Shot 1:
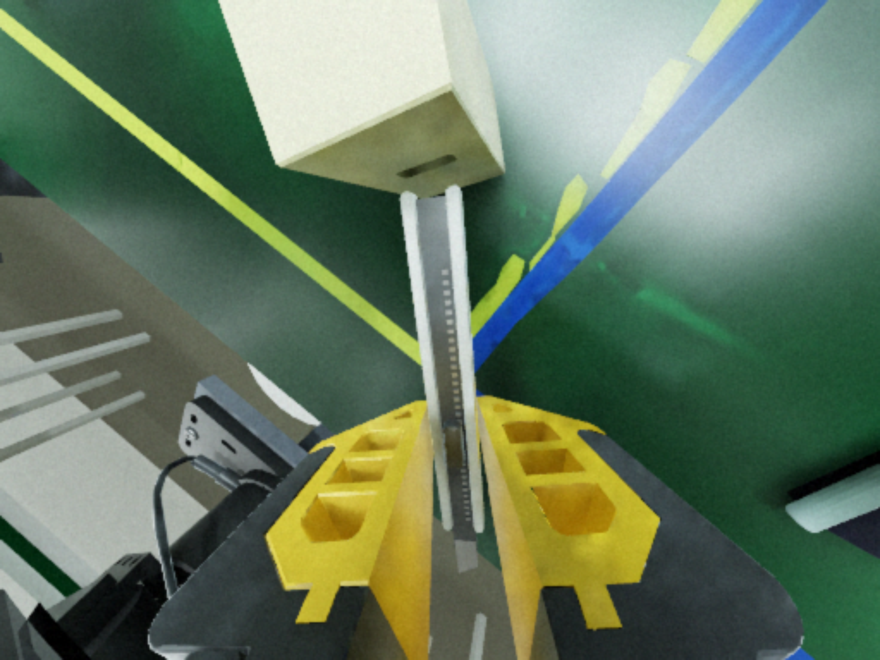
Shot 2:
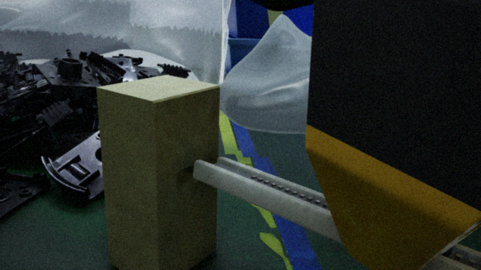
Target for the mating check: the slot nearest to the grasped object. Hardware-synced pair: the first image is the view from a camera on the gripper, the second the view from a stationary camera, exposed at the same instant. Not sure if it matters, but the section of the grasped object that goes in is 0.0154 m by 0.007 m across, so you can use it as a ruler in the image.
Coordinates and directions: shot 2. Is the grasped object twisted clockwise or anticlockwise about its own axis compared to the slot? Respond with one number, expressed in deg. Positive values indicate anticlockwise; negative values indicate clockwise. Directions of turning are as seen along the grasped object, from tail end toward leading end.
-10
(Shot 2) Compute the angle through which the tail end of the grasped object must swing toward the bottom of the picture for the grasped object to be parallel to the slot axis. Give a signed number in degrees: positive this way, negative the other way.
-3
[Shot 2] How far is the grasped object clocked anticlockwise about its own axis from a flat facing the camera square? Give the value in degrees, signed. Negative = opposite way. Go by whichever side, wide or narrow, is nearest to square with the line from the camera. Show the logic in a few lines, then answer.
Across its leading end, its midline runs from (206, 175) to (208, 157)
Square to the camera, that would run from (203, 175) to (210, 157)
So it's rolled about 22° anticlockwise
Final answer: 22
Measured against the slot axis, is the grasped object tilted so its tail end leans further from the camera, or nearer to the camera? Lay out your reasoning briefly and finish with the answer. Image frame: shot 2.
If it were straight, the grasped object would be seen about 54° from end-on
It's seen about 48° from end-on
Its tail end leans 54 - 48 = 6° nearer to the camera, so its leading end points further from the camera
Final answer: nearer
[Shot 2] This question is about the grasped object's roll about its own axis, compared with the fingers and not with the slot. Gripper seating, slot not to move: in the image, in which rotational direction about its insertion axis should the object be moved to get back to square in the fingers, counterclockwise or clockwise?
Clockwise
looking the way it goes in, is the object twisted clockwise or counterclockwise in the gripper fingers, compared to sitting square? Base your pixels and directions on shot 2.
counterclockwise
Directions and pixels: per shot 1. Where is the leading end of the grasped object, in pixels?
(430, 189)
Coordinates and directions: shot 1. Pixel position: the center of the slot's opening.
(426, 167)
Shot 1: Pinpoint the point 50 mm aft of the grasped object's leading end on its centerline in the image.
(448, 368)
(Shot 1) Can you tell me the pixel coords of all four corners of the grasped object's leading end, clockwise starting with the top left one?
(397, 191), (459, 183), (461, 187), (405, 195)
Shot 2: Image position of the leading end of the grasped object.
(207, 166)
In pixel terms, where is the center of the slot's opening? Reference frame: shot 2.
(191, 174)
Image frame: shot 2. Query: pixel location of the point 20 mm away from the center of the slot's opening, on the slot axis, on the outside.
(234, 190)
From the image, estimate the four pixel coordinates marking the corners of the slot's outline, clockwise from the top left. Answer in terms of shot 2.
(176, 172), (205, 159), (205, 177), (176, 191)
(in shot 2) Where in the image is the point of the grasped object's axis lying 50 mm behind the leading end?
(325, 214)
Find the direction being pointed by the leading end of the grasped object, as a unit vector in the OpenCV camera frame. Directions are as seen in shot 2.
[-0.74, -0.23, 0.63]
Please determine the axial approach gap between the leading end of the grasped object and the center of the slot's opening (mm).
6.4 mm
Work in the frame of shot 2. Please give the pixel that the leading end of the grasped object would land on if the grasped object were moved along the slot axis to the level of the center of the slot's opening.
(194, 161)
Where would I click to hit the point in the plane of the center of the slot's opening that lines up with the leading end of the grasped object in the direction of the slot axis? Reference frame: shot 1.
(424, 161)
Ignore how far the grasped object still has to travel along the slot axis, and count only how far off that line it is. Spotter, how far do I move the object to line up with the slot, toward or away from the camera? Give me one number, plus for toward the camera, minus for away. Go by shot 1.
-5.0 mm
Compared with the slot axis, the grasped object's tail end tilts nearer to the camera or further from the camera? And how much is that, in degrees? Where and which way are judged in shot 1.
further, 1 degree
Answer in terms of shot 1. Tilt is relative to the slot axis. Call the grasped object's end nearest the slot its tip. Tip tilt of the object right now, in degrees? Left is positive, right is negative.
-7°
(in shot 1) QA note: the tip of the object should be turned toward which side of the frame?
Left
